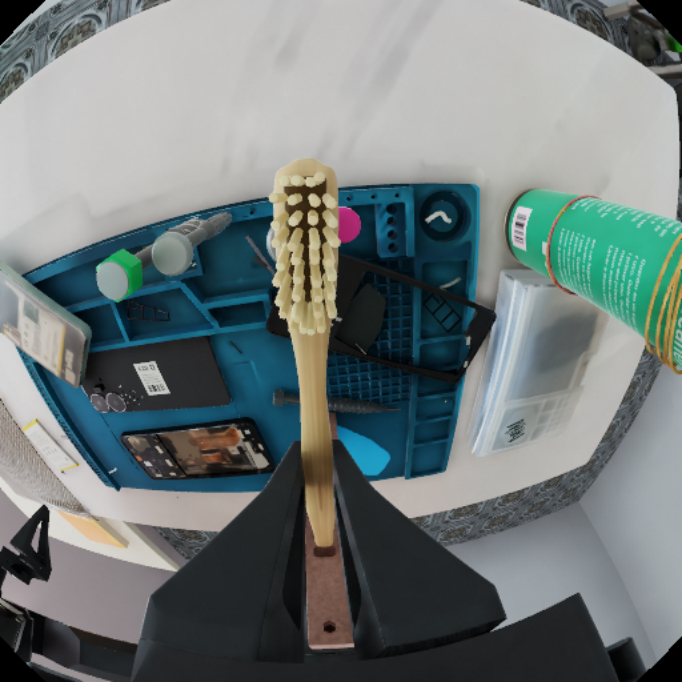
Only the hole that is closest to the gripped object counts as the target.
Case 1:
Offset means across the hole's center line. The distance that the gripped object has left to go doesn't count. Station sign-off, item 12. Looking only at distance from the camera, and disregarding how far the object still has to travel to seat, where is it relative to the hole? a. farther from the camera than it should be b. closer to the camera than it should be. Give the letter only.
a

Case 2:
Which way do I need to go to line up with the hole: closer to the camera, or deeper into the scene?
Closer to the camera.

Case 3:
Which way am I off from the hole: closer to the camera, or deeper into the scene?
Deeper into the scene.

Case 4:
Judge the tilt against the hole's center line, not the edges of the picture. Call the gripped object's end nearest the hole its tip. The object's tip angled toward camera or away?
away
